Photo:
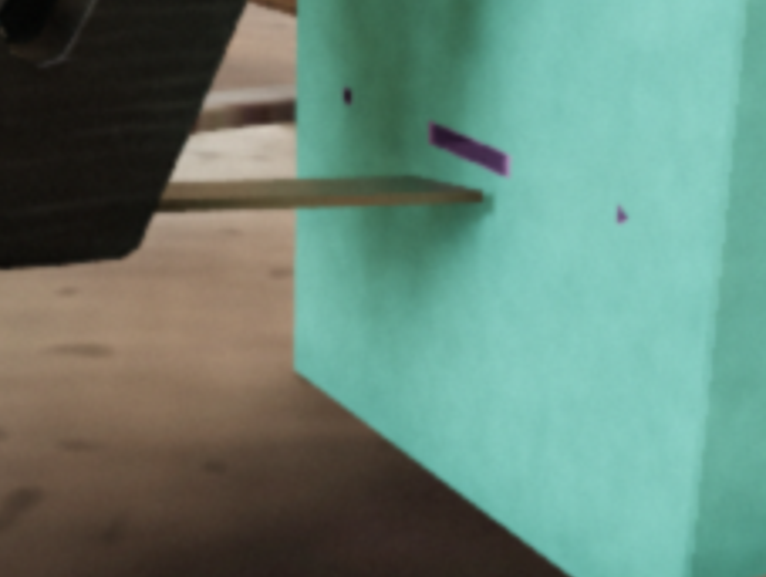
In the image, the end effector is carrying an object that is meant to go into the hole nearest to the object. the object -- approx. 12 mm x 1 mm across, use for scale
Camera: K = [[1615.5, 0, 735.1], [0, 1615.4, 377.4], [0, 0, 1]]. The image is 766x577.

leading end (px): [448, 188]
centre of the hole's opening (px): [468, 148]
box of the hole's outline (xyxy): [432, 123, 506, 175]
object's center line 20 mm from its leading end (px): [231, 195]
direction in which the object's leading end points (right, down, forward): [0.77, -0.10, 0.63]
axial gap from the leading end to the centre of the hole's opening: 1.6 mm
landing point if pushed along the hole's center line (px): [463, 187]

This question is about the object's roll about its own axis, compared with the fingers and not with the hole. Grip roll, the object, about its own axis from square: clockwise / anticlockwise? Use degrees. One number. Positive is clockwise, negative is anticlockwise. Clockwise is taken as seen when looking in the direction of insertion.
-9

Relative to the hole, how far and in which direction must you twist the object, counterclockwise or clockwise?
Twist it 7° clockwise.

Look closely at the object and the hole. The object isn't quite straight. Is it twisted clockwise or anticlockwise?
anticlockwise

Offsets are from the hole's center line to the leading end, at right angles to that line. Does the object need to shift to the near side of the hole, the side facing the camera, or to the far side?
near

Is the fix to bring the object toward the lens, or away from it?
Toward the lens, 1.4 mm.

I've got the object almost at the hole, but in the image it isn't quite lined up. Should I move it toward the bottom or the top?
top

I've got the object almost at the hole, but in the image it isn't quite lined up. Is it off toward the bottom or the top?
bottom
